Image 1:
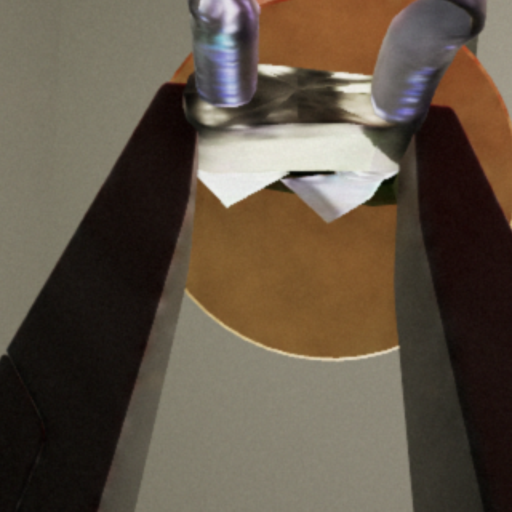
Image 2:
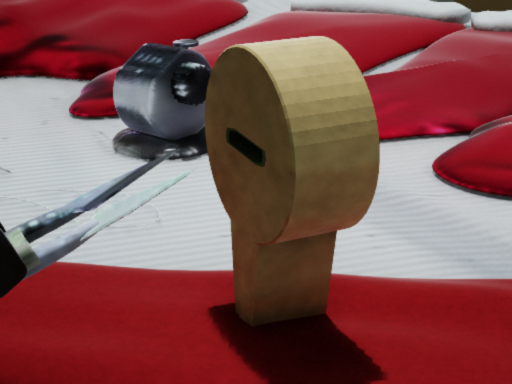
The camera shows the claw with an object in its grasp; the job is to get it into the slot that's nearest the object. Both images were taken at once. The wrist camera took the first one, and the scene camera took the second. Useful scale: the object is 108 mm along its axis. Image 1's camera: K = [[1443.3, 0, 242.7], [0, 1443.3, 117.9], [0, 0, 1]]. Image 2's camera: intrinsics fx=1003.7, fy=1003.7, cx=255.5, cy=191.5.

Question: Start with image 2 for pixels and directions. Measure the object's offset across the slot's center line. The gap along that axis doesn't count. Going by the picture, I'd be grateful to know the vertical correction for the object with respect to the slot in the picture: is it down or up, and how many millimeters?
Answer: Up, 0.6 mm
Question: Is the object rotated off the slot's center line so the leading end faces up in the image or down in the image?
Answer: Up
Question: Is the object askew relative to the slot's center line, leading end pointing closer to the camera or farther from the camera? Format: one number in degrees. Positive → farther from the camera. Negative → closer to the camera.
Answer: -10
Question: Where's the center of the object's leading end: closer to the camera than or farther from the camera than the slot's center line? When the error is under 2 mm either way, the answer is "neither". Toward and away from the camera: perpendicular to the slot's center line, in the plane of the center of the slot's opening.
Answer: Closer
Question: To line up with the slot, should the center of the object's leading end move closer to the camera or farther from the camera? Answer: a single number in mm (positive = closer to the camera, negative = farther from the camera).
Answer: -7.3
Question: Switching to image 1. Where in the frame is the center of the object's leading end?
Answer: [277, 215]
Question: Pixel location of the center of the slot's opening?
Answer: [330, 180]
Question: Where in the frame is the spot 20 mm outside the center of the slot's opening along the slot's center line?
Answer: [330, 207]
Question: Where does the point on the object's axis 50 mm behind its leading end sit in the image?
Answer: [296, 136]
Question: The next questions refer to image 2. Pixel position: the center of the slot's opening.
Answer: [245, 146]
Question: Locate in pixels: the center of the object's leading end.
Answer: [190, 157]
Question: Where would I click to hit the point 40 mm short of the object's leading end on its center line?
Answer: [56, 231]
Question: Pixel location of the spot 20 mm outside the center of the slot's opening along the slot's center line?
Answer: [179, 156]
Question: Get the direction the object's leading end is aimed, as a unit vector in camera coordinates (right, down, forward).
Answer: [0.84, -0.49, 0.23]
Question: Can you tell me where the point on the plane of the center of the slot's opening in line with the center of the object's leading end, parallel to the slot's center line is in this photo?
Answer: [256, 146]
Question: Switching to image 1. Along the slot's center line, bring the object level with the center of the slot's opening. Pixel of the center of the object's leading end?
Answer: [282, 187]
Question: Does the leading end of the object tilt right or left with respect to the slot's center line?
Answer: Left
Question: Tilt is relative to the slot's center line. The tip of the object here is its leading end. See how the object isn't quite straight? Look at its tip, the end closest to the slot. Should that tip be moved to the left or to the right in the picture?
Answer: Right
